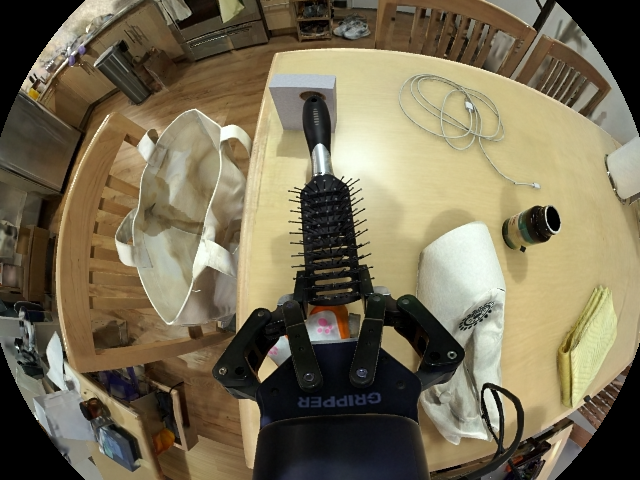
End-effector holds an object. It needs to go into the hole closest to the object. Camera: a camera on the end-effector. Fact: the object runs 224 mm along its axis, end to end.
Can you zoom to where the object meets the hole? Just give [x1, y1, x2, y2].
[250, 60, 350, 160]
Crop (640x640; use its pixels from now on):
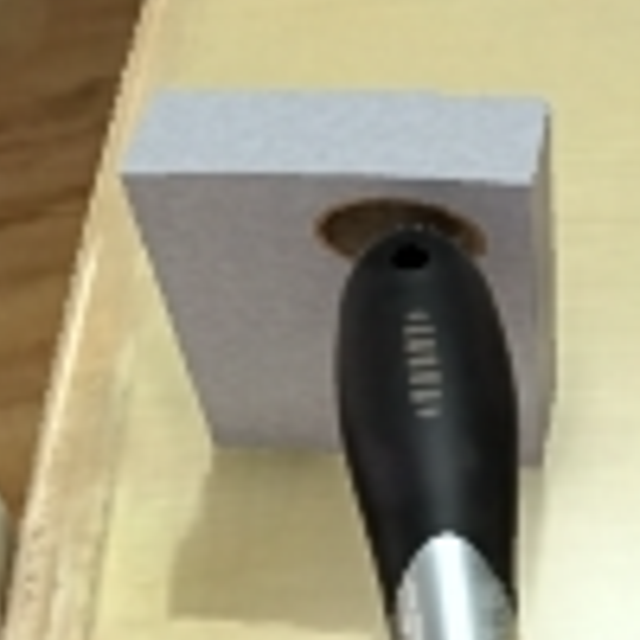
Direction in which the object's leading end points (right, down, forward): [-0.11, -0.98, 0.19]
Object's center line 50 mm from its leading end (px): (434, 436)
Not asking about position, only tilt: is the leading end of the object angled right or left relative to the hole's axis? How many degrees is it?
Left, 15°
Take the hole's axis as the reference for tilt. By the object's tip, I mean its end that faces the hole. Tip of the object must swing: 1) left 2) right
2
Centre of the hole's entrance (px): (399, 236)
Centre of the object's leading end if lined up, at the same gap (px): (395, 249)
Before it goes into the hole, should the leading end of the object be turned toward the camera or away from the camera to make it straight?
toward
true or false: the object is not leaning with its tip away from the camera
false
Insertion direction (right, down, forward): [0.17, -0.97, 0.17]
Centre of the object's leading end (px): (406, 233)
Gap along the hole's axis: 3.8 mm
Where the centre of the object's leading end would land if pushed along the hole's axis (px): (410, 219)
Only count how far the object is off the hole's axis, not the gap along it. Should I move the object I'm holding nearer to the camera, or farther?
I should move it farther.
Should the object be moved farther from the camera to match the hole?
Yes
